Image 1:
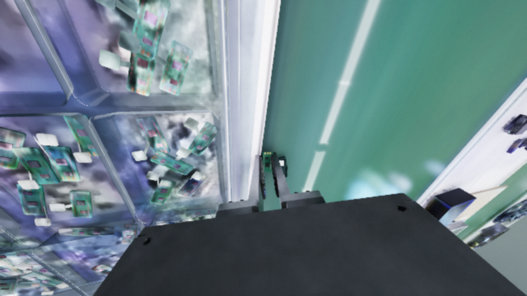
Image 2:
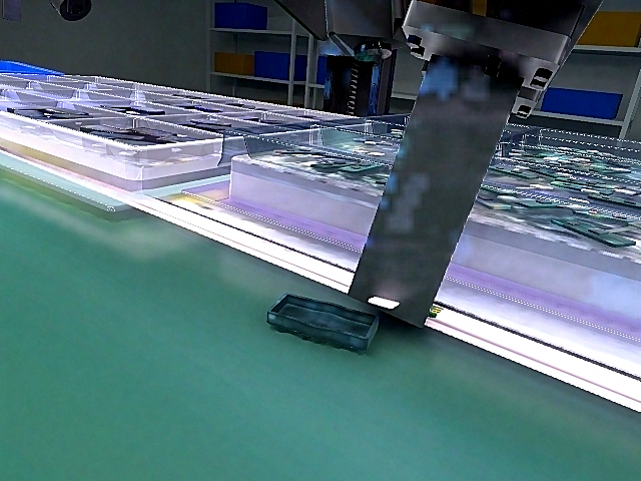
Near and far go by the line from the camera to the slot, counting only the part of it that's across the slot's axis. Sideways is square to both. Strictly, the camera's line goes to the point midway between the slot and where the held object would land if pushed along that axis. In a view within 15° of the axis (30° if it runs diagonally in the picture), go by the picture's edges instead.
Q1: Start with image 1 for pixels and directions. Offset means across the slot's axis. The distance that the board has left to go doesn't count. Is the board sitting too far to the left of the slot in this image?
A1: Yes

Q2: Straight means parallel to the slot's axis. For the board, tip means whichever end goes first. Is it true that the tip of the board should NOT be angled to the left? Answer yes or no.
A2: no

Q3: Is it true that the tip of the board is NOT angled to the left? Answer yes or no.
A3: yes

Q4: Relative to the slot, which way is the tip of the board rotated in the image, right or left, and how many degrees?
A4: Right, 13 degrees

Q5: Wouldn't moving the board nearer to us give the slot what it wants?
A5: No

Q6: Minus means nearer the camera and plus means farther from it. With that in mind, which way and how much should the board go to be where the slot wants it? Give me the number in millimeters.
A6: +23.4 mm
